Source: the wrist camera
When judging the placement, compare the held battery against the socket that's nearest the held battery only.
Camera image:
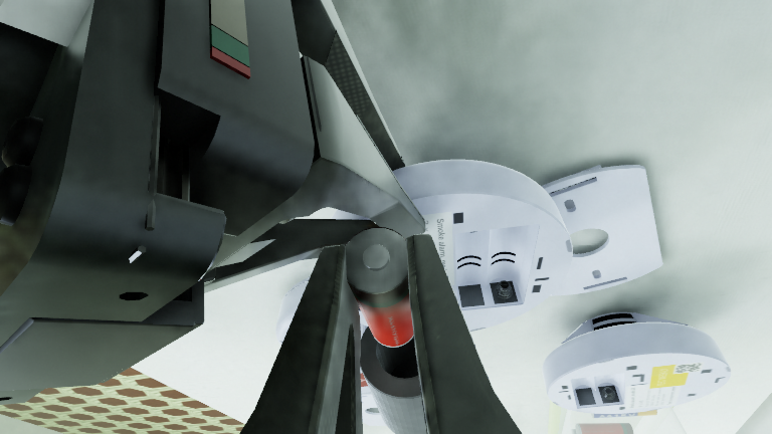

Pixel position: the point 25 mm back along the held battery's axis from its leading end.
(386, 297)

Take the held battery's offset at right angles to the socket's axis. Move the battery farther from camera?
No

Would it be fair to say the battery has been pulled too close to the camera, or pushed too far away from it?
pushed

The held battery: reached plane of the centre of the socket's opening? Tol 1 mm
no

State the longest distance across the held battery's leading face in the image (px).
47

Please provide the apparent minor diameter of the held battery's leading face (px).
46

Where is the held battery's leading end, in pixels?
(393, 323)

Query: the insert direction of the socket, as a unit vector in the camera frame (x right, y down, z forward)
[0.13, 0.67, 0.73]

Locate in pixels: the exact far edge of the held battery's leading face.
(388, 301)

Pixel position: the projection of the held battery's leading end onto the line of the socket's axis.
(402, 335)

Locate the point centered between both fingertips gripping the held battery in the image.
(378, 253)

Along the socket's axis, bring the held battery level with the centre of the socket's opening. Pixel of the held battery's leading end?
(396, 336)

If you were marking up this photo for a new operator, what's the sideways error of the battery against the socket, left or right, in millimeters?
Left, 2 mm

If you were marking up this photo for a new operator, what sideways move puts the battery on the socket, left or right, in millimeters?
Right, 2 mm

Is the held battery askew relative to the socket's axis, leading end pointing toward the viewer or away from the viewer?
away

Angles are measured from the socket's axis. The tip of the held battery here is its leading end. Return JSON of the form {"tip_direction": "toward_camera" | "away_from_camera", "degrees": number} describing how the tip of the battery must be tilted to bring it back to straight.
{"tip_direction": "toward_camera", "degrees": 14}

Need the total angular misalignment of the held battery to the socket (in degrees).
14
